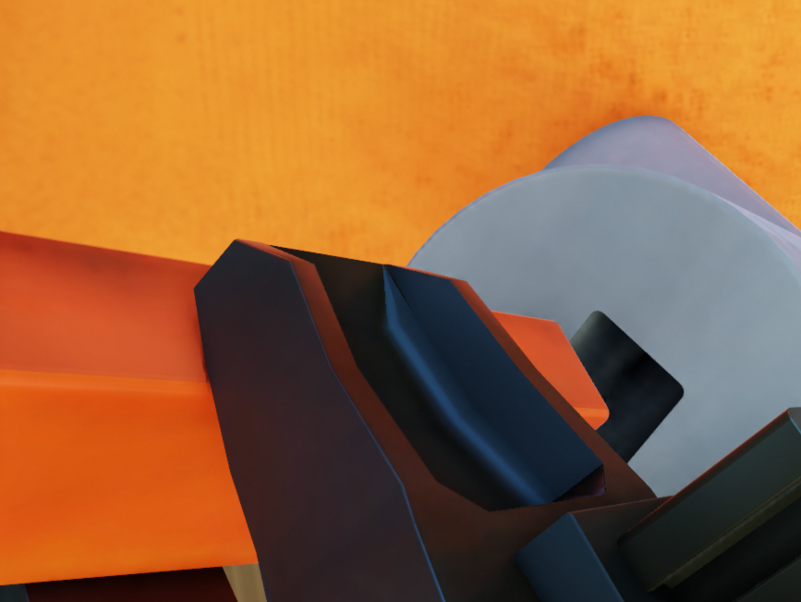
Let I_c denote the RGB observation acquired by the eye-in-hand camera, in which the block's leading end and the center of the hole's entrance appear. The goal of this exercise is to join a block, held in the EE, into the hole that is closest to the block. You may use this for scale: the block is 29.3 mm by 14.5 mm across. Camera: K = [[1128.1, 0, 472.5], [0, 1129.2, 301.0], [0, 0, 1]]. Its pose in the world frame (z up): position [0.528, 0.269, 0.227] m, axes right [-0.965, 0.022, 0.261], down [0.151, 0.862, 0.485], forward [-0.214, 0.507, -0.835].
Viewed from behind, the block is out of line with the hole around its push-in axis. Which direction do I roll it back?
Counterclockwise
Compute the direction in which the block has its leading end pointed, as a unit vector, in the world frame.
[-0.76, 0.49, -0.41]
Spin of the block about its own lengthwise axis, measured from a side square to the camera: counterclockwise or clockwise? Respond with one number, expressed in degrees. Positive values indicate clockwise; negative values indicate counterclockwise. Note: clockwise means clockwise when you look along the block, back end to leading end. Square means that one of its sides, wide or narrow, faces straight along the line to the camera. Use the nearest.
-36
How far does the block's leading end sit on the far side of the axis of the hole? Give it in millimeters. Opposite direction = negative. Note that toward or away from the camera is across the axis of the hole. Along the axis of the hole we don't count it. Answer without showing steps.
-6
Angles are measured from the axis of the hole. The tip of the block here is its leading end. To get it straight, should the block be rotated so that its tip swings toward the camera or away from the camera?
Away from the camera
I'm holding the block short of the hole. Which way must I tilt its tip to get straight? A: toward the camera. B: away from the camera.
B
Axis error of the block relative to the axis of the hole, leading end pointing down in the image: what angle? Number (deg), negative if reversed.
3
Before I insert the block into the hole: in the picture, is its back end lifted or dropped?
Lifted
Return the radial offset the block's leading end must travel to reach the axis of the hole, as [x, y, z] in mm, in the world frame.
[4.3, 1.9, -3.5]
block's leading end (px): x=507, y=436
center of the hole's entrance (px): x=571, y=433
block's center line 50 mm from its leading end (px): x=165, y=426
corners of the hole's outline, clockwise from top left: x=596, y=306, x=687, y=390, x=547, y=559, x=467, y=471
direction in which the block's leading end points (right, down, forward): [0.64, 0.11, 0.76]
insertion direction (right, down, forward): [0.51, 0.08, 0.86]
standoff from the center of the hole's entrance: 31 mm
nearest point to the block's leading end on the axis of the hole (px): x=466, y=438
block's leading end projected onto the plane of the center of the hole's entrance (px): x=607, y=431
